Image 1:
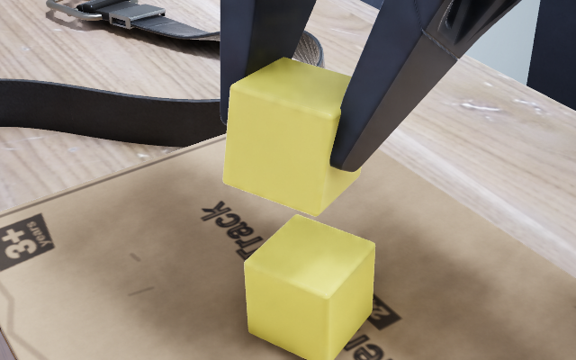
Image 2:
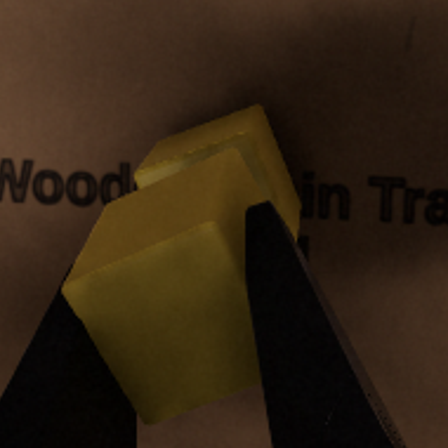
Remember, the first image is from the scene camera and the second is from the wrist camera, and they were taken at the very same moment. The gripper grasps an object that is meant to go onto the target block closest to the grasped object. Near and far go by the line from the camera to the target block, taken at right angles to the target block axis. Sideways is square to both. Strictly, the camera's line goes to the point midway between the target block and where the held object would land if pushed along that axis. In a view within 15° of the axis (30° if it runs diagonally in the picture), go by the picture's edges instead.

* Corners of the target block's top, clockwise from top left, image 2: (130, 173), (250, 129), (298, 250), (178, 291)
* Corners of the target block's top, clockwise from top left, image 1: (241, 261), (295, 211), (377, 241), (327, 297)

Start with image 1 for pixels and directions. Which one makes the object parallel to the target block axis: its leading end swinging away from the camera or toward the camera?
Away

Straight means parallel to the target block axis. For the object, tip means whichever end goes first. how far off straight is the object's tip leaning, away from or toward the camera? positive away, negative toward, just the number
-5°
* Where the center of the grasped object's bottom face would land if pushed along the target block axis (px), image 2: (222, 192)
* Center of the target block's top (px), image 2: (213, 211)
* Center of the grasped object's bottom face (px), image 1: (292, 180)
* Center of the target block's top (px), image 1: (310, 251)
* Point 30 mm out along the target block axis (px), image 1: (309, 153)
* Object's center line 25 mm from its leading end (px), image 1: (305, 84)

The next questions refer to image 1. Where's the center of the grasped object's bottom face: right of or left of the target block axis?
Left

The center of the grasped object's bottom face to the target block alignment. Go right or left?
Right
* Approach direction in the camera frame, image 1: [0.02, 0.83, 0.55]

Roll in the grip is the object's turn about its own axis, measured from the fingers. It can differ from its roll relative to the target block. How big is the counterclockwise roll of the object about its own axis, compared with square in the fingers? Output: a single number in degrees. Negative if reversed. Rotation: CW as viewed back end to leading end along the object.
6

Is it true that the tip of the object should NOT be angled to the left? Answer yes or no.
yes

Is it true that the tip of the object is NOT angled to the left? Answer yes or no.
no

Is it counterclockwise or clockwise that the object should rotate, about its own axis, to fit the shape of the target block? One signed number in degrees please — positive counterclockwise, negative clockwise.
-5

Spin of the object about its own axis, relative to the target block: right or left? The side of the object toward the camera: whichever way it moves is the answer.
Right
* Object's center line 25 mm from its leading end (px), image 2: (178, 329)
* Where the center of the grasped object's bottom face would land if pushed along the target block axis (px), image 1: (294, 253)
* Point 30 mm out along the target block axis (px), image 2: (187, 275)
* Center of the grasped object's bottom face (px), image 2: (205, 236)

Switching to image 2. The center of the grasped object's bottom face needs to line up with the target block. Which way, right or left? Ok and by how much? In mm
Left, 0.3 mm
